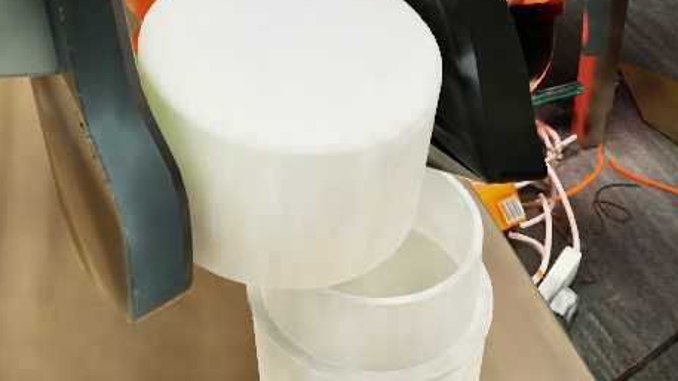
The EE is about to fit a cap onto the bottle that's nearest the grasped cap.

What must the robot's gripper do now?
Swing the cap's back end 7° to the left and 4° further from the camera, pivoting on its leading end. Shift the cap 11 mm to the right and 12 mm further from the camera. Then push it straight on.
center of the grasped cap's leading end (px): (274, 171)
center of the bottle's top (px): (368, 215)
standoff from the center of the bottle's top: 18 mm
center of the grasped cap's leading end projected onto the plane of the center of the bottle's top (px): (280, 279)
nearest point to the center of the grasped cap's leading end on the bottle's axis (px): (368, 110)
